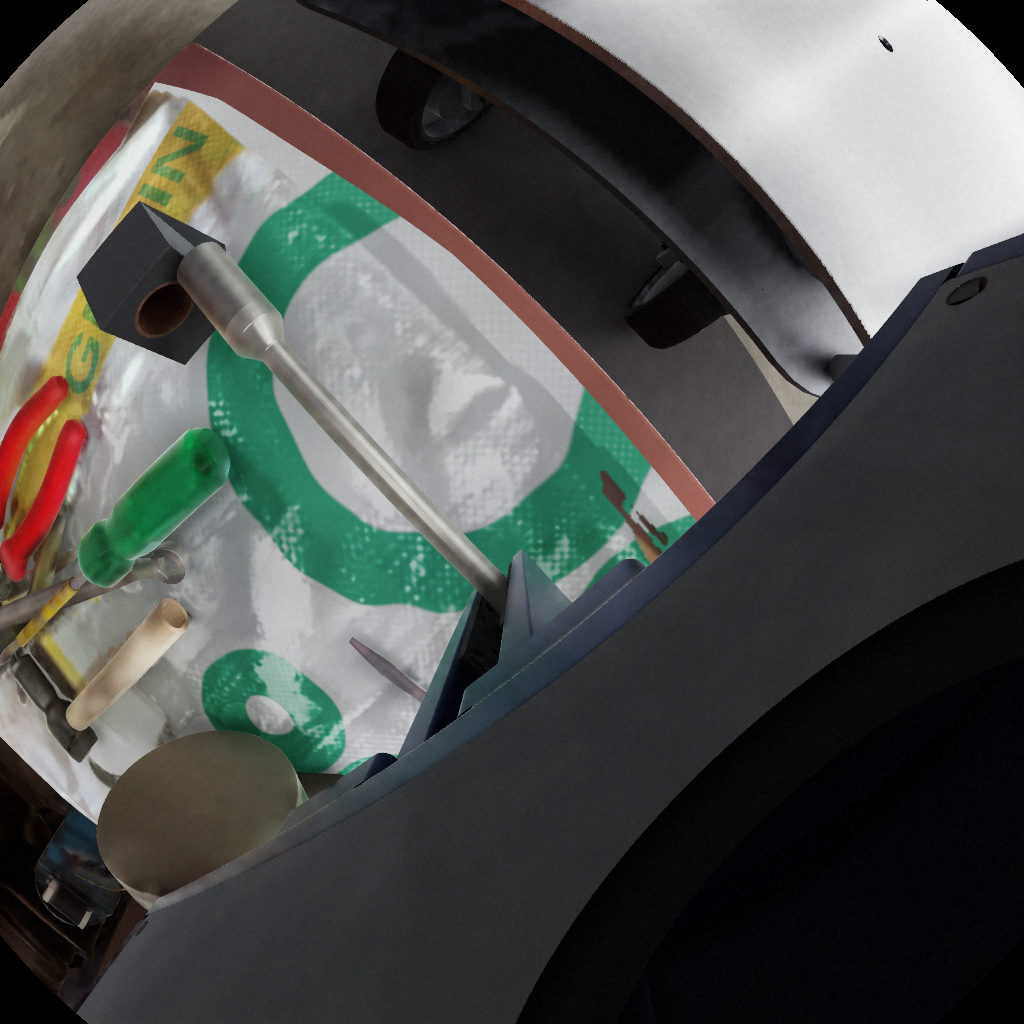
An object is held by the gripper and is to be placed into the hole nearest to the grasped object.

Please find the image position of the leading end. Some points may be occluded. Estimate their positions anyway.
[199, 263]
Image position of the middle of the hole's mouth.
[165, 309]
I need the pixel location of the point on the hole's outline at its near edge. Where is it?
[152, 293]
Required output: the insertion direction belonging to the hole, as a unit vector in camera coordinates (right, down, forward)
[-0.68, -0.73, -0.05]
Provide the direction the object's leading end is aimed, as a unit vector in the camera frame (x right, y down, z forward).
[-0.67, -0.72, -0.16]
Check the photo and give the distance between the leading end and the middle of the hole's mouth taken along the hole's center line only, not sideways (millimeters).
2.9
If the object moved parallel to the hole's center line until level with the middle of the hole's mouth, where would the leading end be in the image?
[195, 258]
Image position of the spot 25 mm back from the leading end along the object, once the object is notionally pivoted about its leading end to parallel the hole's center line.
[233, 308]
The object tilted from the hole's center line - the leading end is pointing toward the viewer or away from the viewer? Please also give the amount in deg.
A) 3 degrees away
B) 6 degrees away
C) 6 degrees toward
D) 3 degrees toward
C
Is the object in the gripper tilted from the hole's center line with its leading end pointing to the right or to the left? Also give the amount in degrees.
2 degrees left
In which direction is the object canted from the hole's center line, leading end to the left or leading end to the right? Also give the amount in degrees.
2 degrees left
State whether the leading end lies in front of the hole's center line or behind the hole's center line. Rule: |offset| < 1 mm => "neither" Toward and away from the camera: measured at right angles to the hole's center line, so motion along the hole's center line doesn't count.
in front
